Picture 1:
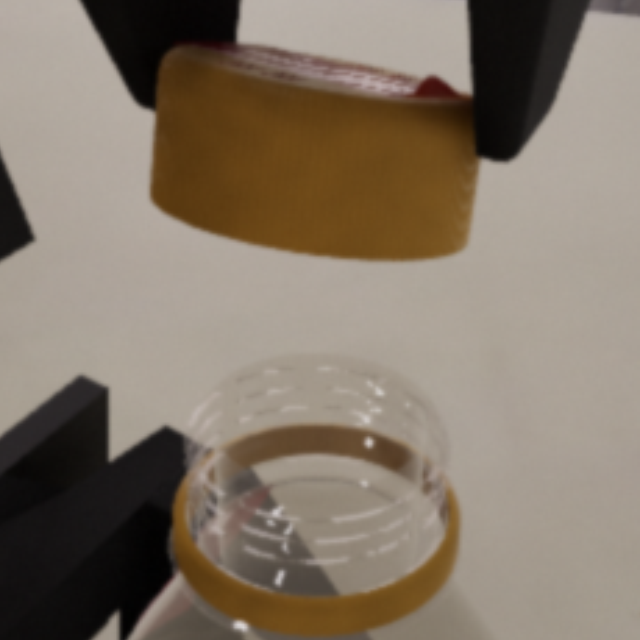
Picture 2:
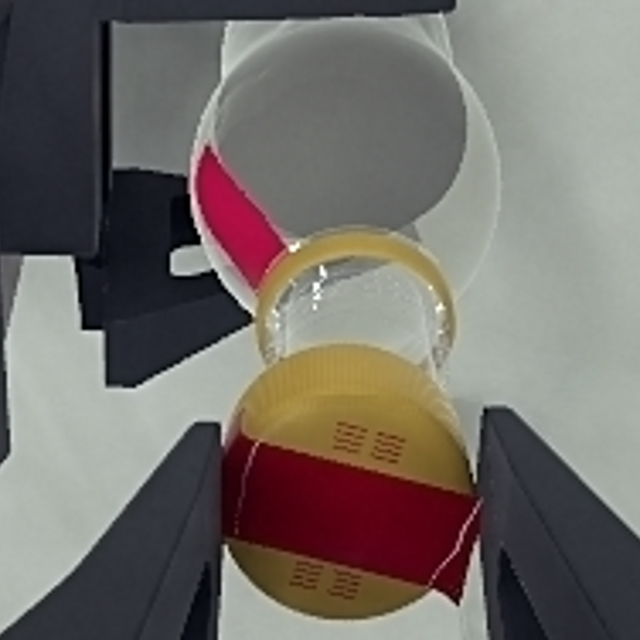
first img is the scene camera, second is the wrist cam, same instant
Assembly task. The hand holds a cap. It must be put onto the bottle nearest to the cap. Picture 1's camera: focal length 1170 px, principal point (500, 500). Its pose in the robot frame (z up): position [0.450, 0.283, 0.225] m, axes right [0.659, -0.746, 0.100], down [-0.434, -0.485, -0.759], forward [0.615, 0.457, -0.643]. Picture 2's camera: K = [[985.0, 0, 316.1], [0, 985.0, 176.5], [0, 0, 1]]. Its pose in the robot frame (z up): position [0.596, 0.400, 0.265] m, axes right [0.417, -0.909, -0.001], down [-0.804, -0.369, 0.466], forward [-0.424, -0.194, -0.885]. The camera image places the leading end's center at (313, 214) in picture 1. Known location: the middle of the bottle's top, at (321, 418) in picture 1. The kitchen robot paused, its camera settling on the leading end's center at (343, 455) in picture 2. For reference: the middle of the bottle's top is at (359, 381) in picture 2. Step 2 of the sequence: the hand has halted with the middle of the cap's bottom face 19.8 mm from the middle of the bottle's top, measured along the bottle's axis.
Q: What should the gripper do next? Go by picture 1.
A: Swing the cap's tail end 6° left and 14° to the near side, pivoting on its leading end. Move the cap 5.5 mm to the near side. Then guide it straight on.
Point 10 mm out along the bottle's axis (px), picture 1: (321, 335)
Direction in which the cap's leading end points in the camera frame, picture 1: [-0.17, 0.89, 0.42]
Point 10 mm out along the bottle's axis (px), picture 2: (362, 430)
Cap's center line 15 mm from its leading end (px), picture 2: (347, 523)
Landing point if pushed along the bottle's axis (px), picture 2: (340, 355)
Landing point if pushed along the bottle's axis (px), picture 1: (314, 387)

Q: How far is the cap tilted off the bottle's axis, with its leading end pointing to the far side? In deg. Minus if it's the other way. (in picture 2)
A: +15

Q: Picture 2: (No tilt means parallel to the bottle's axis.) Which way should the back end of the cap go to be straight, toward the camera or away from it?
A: Away from the camera, by 15°.
